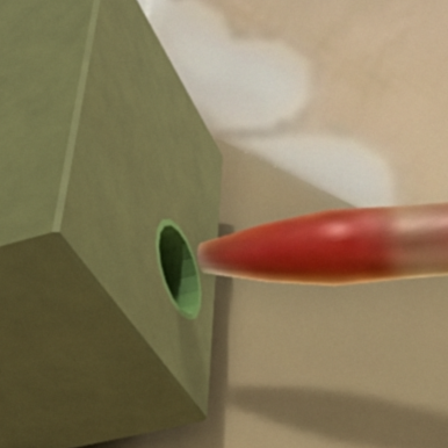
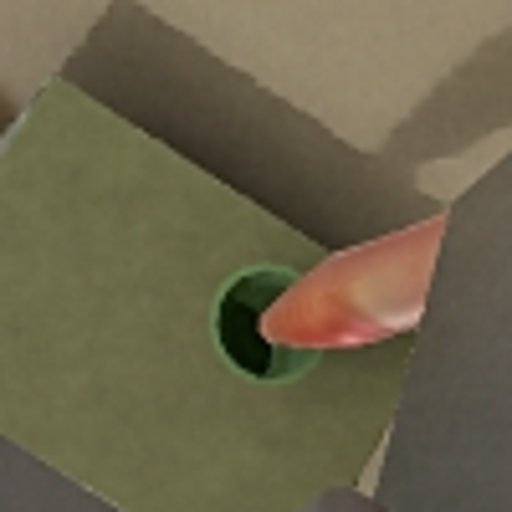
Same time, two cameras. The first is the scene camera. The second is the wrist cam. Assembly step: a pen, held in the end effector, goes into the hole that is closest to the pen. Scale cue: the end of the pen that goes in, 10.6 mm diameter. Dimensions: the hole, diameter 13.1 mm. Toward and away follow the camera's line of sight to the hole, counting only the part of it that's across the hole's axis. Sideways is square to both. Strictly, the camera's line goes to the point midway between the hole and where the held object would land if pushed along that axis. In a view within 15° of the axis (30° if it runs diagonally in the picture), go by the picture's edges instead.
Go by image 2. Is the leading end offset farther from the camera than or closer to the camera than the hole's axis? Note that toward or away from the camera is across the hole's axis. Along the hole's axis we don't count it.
Closer
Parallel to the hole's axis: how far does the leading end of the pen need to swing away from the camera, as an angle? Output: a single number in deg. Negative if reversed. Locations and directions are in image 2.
+8
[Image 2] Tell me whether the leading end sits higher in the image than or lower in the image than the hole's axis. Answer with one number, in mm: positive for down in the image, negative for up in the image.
+0.5
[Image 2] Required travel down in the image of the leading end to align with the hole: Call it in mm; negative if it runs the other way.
-0.5
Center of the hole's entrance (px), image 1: [179, 269]
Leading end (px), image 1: [202, 257]
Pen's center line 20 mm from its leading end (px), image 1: [335, 247]
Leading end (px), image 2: [275, 326]
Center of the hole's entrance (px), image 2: [269, 324]
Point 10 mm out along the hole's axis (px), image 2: [295, 311]
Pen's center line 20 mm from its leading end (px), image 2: [355, 297]
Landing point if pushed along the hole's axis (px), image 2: [264, 331]
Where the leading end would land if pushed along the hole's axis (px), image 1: [176, 264]
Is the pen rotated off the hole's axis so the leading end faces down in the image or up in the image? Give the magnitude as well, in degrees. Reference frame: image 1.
9 deg up
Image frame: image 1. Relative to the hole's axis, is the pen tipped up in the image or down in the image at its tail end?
Down
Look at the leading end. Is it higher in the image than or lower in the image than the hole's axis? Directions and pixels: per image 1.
Higher
